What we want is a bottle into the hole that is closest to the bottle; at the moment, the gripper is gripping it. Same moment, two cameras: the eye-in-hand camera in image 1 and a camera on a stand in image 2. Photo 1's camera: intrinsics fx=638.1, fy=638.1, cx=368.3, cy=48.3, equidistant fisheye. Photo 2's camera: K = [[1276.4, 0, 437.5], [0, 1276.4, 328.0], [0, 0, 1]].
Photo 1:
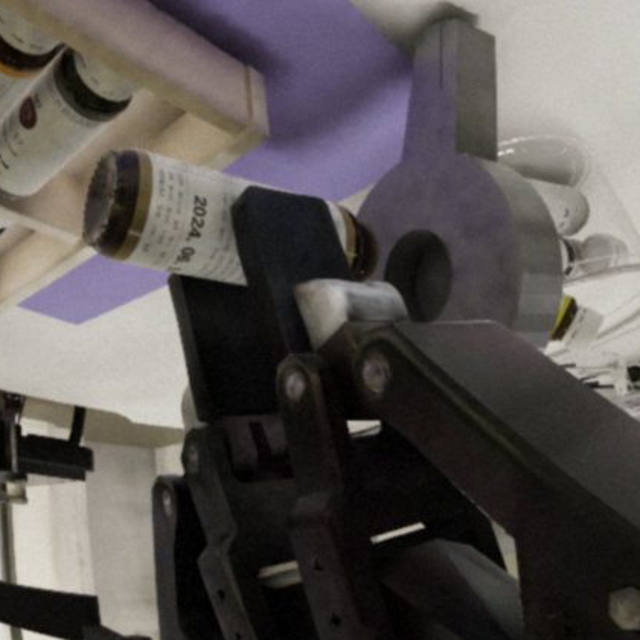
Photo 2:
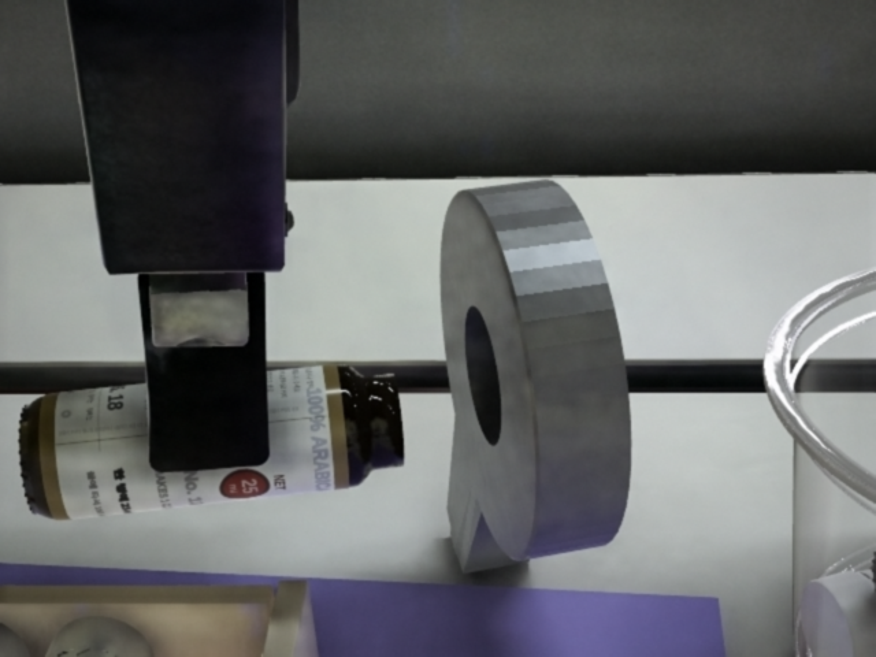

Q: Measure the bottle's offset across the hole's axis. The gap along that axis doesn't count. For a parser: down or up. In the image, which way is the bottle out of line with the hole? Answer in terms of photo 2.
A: down
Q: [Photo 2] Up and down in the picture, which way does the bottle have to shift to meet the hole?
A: Up
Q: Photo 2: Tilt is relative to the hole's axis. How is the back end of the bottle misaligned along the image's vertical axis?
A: Tilted up
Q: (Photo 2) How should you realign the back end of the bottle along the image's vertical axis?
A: Tilt it down
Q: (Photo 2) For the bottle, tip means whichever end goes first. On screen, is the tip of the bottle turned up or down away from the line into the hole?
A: down
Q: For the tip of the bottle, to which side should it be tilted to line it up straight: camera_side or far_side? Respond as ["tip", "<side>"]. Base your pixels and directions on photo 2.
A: ["tip", "far_side"]
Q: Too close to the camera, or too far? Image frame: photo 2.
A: Too far.
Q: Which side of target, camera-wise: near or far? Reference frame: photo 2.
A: Far.
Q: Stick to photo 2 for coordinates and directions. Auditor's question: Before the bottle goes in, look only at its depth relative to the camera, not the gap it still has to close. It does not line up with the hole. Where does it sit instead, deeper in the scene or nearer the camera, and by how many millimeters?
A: Deeper in the scene, 1.9 mm
